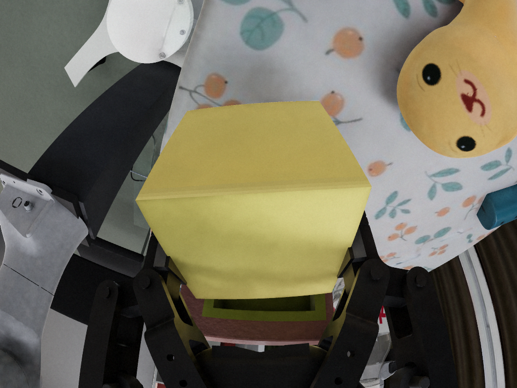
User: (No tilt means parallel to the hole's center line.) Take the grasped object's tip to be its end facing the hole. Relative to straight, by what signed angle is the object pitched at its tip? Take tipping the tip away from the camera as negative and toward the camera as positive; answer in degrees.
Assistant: +6°
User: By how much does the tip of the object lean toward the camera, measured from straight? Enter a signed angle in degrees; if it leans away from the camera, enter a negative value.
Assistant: 6°
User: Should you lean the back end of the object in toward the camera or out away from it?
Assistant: toward
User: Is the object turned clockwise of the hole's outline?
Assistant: No.
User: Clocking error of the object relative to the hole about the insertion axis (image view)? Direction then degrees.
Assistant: CCW 4 deg
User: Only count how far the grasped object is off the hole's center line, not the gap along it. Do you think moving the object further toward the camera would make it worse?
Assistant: Yes
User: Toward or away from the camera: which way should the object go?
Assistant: Away from the camera
